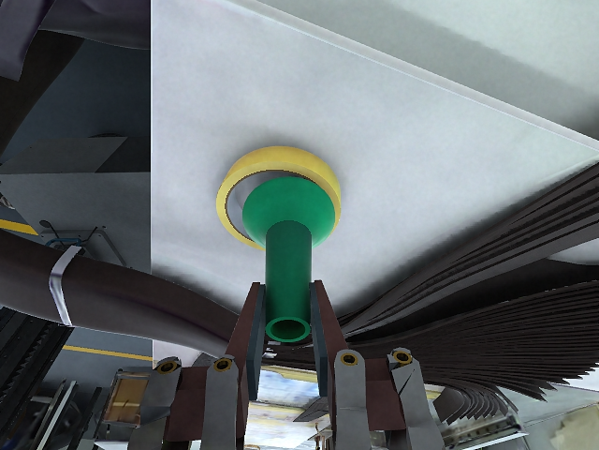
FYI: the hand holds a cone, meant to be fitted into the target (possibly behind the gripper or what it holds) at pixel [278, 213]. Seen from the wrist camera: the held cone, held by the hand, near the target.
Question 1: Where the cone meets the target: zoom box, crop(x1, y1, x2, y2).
crop(170, 120, 440, 390)
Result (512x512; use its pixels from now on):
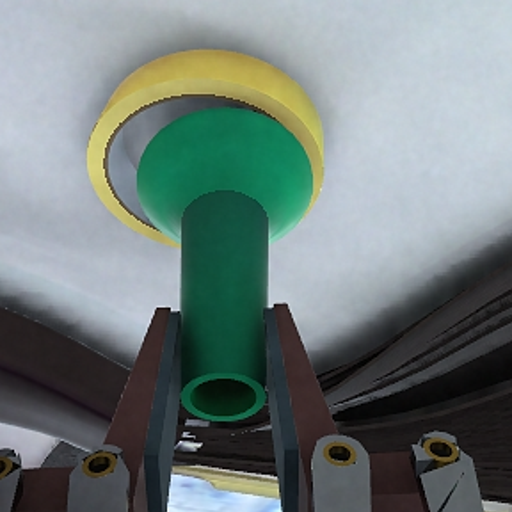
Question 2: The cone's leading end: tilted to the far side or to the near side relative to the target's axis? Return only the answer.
far side
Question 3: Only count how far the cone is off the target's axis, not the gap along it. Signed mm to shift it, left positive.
8.1 mm
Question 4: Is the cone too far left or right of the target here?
right
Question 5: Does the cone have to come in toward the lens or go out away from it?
out
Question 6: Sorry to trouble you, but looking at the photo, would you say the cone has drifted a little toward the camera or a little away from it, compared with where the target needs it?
toward
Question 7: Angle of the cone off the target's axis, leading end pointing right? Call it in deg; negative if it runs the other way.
-1
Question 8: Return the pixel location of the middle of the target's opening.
[205, 177]
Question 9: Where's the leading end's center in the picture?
[225, 185]
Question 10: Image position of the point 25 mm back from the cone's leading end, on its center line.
[224, 226]
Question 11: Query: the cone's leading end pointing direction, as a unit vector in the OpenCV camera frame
[-0.02, -0.62, 0.79]
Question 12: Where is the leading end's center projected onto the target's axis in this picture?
[204, 190]
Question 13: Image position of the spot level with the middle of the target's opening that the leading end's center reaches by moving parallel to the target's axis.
[226, 172]
